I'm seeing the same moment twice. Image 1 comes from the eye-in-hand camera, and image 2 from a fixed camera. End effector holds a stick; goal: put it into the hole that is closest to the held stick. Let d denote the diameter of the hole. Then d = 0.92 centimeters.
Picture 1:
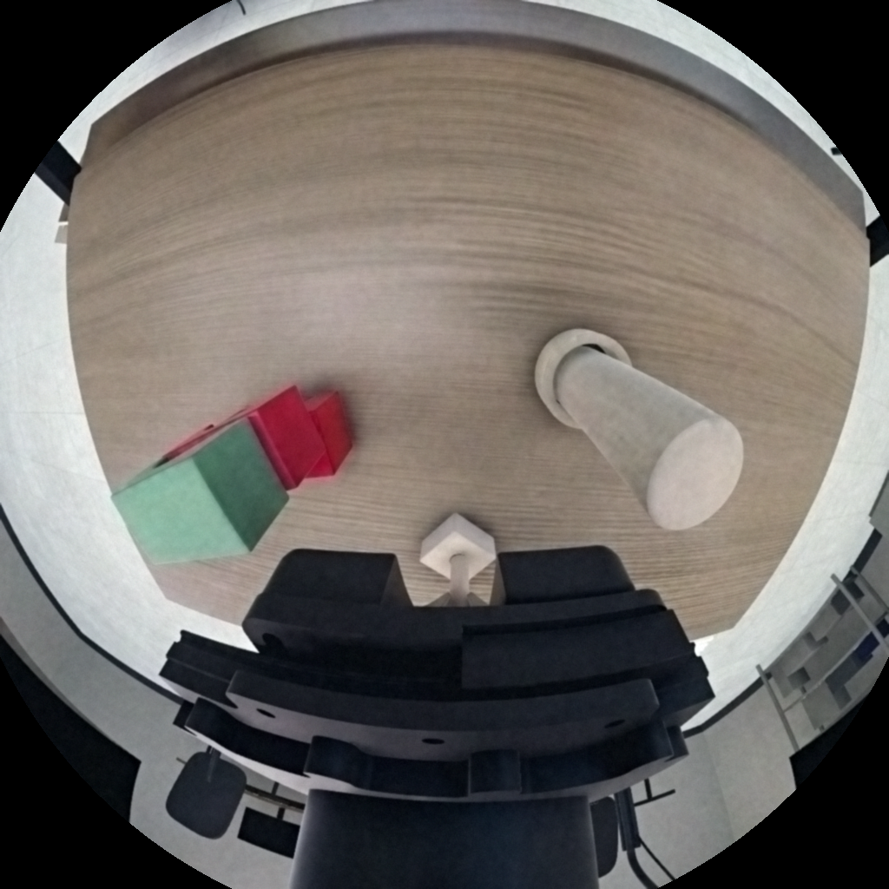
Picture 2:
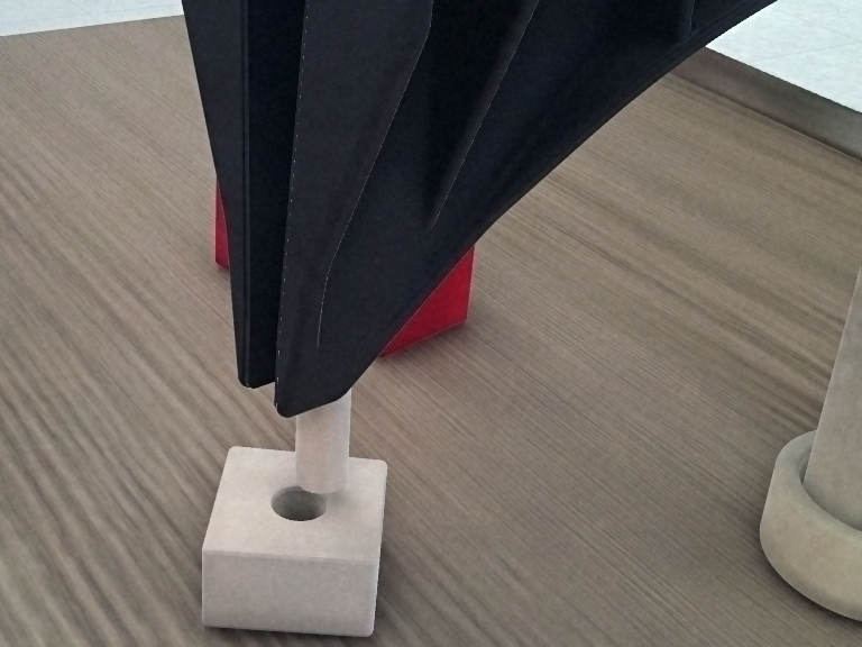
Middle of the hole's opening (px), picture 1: (458, 561)
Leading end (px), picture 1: (459, 560)
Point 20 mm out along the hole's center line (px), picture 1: (458, 589)
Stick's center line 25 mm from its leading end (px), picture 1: (459, 598)
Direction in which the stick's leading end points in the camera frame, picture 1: [0.04, -0.44, 0.90]
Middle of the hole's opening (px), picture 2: (299, 501)
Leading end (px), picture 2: (321, 479)
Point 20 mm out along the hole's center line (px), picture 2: (304, 403)
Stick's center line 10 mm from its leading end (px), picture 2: (322, 431)
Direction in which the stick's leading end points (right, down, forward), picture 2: [-0.06, 0.86, 0.50]
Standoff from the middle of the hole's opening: 3.5 mm
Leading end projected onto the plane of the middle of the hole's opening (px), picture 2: (320, 495)
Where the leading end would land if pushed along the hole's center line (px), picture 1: (459, 555)
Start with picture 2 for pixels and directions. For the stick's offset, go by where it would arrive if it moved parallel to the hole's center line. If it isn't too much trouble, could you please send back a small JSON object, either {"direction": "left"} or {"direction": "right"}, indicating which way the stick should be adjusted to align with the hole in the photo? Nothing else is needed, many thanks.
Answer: {"direction": "left"}
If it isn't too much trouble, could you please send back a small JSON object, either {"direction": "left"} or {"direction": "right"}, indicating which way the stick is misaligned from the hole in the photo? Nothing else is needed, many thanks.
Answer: {"direction": "right"}
